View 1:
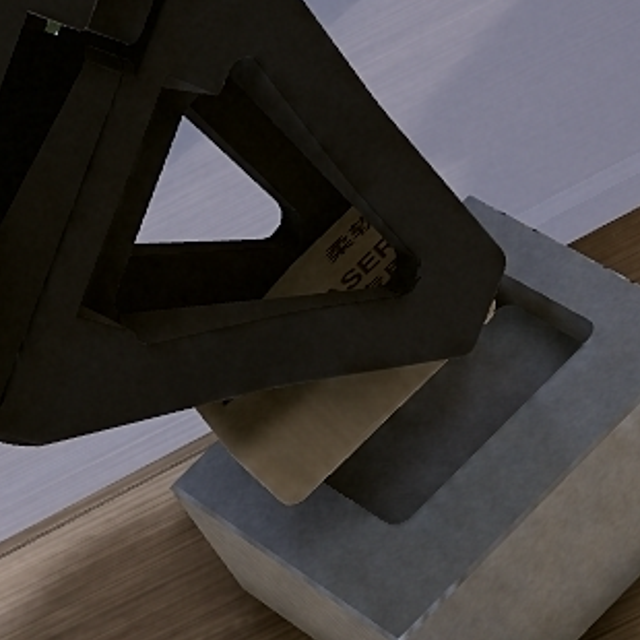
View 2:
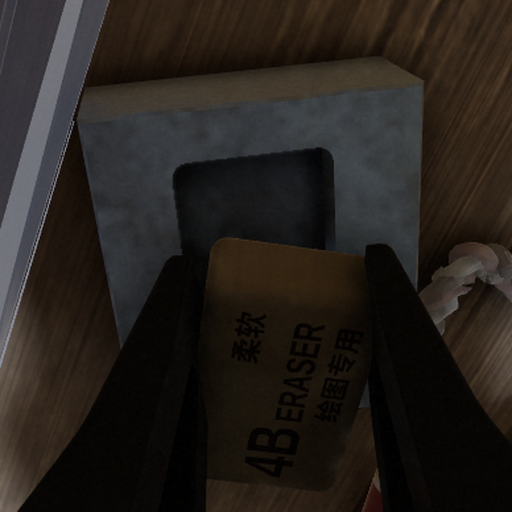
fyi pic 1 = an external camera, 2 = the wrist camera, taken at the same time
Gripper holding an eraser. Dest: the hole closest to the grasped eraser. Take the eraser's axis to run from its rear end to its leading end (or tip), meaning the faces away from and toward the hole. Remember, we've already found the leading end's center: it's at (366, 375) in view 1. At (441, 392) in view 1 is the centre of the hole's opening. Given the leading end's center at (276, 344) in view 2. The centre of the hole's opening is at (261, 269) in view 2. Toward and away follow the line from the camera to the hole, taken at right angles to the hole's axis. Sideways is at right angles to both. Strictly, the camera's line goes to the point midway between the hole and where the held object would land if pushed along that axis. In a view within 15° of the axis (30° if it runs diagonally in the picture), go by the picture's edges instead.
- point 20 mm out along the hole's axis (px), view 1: (382, 297)
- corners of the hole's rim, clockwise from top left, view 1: (284, 456), (483, 261), (601, 326), (397, 530)
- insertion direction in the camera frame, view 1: [0.38, 0.62, 0.69]
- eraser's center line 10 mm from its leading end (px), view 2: (276, 386)
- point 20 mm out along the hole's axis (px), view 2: (282, 326)
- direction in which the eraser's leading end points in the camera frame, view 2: [0.02, -0.59, 0.80]
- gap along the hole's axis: 12.0 mm
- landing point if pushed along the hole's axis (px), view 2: (265, 309)
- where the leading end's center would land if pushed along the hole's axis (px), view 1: (402, 431)
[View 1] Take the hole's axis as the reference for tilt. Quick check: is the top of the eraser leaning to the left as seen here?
Yes.
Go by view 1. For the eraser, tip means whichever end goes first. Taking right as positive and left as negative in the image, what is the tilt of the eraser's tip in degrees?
11°
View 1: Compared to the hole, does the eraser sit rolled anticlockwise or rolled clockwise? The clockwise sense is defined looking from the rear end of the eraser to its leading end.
clockwise
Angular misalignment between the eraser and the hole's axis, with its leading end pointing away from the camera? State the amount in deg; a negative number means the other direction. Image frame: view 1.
-8
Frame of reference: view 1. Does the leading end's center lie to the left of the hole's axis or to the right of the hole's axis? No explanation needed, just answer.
left
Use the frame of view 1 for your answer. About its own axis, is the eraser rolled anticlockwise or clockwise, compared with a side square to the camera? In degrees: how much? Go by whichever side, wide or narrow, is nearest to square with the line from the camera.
clockwise, 2°
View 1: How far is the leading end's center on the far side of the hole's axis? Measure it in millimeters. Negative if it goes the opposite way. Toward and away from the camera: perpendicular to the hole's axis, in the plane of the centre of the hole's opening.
-2.5
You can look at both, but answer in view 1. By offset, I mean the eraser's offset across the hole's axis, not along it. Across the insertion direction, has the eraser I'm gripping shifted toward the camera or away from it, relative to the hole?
It has shifted toward the camera.
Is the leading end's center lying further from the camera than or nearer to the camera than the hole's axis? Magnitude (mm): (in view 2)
further, 7.6 mm
